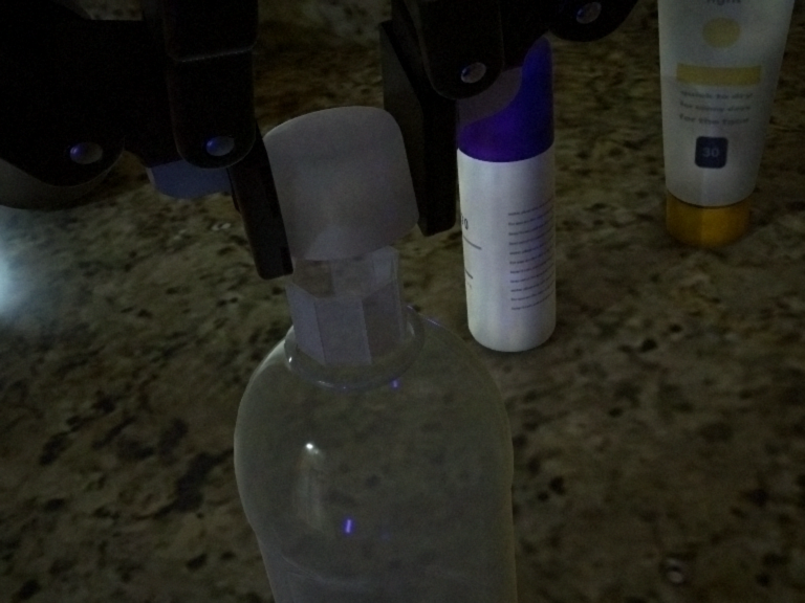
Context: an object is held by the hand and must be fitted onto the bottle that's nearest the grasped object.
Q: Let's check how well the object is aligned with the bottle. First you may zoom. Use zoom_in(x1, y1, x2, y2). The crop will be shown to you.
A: zoom_in(210, 70, 490, 350)
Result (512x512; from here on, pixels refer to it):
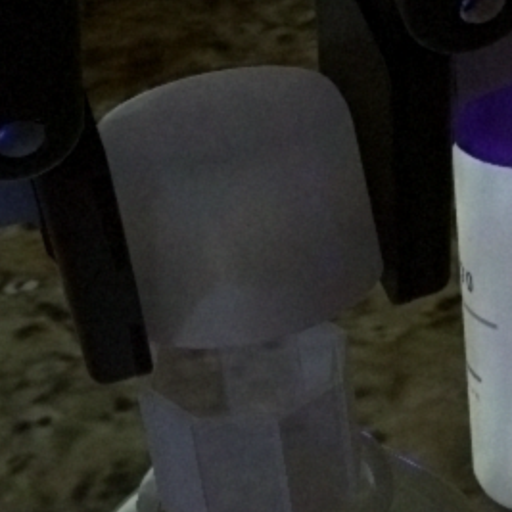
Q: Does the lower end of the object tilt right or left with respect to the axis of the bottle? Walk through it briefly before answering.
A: Lower end at (251, 284)
10 mm back along its center line: (232, 196)
If it were straight, that would be at (237, 201)
The difference has a component of 4.2 px left
At about 9.94 px/mm, that's 4.2 / 9.94 = 0.4 mm
Its rear end leans asin(0.4 / 10) = 2° that way, so its lower end points right
Answer: Right
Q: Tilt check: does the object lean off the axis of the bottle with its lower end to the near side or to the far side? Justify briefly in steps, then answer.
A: Lower end at (251, 284)
10 mm back along its center line: (232, 196)
If it were straight, that would be at (237, 201)
The difference has a component of 7.5 px to the far side
At about 5.09 px/mm, that's 7.5 / 5.09 = 1.5 mm
Its rear end leans asin(1.5 / 10) = 9° that way, so its lower end points to the near side
Answer: Near side
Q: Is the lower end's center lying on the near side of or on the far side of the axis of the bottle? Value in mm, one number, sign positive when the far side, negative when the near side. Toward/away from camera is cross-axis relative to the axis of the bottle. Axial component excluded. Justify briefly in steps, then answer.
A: Lower end at (251, 284), bottle at (242, 360)
Gap along the axis ≈ 5.6 mm
Pushed straight on, it lands at (259, 328)
Its miss has a component of 28.8 px to the far side
Scale that way ≈ 5.49 px/mm
Offset = 28.8 / 5.49 = 5.2 mm
Answer: 5.2
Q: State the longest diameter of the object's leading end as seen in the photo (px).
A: 270 px
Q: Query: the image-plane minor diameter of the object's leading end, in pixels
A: 113 px
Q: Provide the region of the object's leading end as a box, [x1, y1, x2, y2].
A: [120, 225, 384, 349]
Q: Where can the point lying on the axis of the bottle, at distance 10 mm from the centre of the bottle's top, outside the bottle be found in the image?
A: (228, 280)
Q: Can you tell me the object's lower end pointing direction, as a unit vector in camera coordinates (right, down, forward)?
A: [0.17, 0.86, 0.49]
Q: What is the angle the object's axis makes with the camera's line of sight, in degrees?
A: 65 deg
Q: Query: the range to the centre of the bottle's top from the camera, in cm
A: 20.0 cm
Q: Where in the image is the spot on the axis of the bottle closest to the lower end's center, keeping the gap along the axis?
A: (234, 316)
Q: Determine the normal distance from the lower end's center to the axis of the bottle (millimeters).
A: 5.7 mm
